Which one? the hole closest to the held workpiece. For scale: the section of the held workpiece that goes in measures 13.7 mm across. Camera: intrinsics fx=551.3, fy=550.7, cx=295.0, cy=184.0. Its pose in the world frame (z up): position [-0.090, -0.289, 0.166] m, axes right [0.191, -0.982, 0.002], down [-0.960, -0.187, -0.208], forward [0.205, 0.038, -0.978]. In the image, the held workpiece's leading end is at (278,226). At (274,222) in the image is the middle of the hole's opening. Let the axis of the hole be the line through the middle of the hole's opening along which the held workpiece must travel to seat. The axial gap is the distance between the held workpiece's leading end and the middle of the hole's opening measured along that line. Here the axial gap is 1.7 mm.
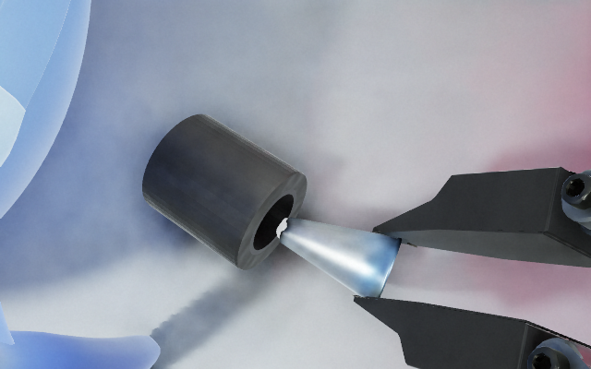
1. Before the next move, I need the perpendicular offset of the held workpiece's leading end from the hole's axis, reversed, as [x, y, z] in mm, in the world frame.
[0.3, -0.1, 0.1]
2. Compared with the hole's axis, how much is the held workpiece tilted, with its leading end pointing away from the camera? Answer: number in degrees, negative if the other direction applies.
-8
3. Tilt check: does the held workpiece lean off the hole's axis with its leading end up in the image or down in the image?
down
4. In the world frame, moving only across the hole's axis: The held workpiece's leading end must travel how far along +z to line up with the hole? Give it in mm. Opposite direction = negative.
0.1
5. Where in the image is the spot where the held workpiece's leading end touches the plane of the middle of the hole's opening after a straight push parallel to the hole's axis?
(273,223)
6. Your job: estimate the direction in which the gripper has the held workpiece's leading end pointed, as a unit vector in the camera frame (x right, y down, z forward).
[-0.92, -0.36, 0.17]
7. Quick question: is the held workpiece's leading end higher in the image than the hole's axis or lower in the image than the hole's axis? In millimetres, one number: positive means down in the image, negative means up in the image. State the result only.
0.3
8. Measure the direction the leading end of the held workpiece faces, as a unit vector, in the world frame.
[0.21, 0.97, -0.09]
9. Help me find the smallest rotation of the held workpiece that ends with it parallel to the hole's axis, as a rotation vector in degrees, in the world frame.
[-7, 0, -11]
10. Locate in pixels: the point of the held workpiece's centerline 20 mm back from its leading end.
(349,256)
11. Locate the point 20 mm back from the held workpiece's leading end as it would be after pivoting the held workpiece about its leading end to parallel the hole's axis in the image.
(341,268)
